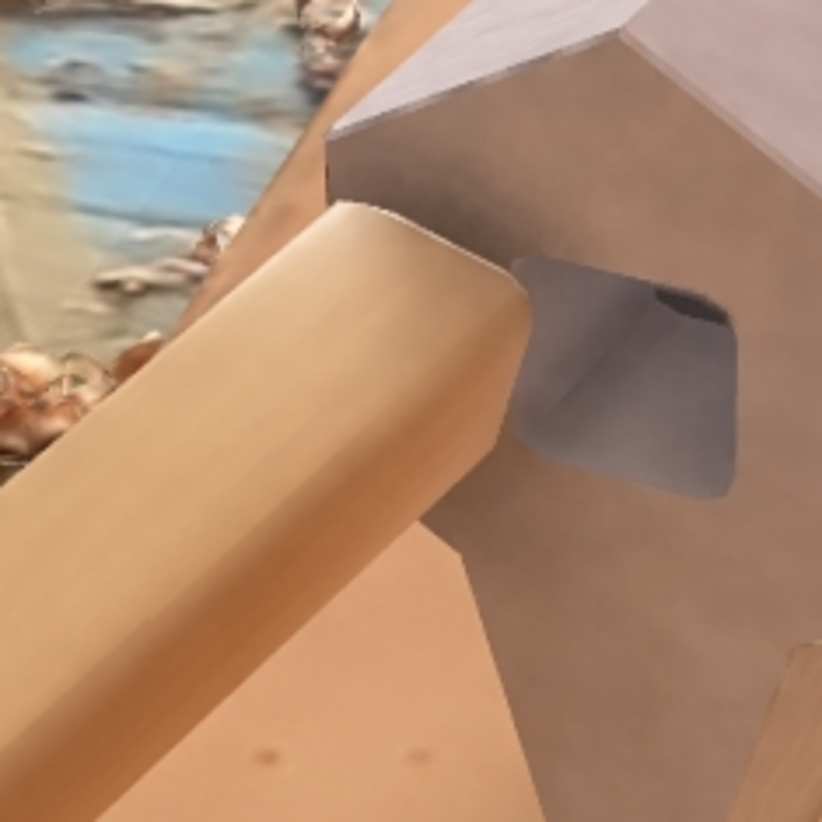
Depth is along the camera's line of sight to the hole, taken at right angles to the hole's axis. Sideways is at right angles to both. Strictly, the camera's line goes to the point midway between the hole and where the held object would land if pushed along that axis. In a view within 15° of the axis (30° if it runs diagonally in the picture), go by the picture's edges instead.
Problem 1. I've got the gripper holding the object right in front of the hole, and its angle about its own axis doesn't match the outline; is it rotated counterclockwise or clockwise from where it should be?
It's rotated 16° clockwise from where it should be.

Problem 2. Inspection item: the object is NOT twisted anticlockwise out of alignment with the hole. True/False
True

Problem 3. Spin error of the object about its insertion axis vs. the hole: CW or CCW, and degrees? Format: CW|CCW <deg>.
CW 16

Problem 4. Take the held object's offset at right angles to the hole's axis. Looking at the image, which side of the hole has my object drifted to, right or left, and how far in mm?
Left, 14.6 mm

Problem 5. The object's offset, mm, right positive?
-14.6 mm

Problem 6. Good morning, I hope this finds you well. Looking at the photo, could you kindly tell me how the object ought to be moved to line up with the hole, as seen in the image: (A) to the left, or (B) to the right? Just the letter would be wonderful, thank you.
B

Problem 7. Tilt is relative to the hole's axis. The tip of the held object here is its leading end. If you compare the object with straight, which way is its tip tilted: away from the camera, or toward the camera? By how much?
Away from the camera, 5 degrees

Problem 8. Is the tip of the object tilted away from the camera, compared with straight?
Yes

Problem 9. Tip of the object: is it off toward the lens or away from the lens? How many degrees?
Away from the lens, 5°
